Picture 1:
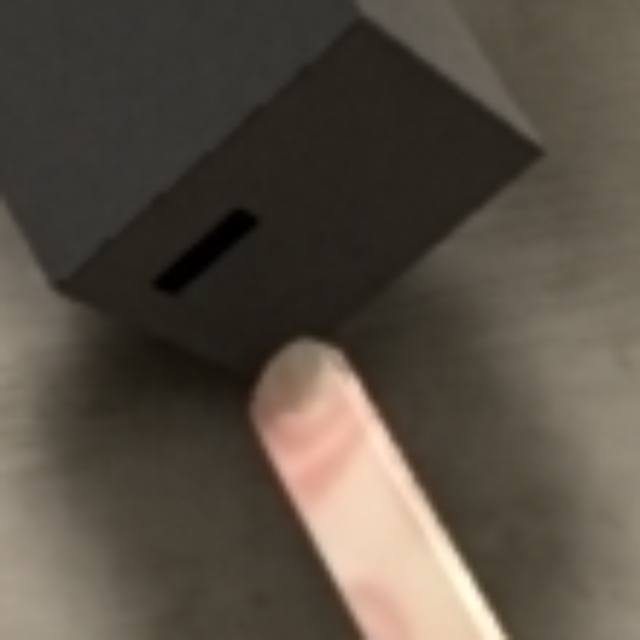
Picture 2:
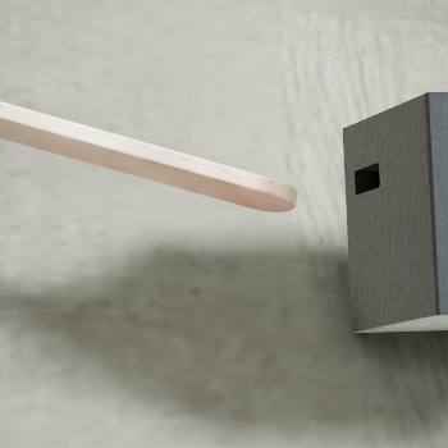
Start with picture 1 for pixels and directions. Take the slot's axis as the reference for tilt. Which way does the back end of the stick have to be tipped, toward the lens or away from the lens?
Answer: Away from the lens

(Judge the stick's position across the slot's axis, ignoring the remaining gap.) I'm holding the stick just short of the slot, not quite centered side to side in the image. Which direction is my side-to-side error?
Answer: Rightward.

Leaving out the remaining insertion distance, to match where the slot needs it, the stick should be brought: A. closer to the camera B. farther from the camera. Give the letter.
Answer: A

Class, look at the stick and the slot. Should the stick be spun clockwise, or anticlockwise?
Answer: clockwise

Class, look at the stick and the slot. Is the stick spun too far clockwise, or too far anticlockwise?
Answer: anticlockwise
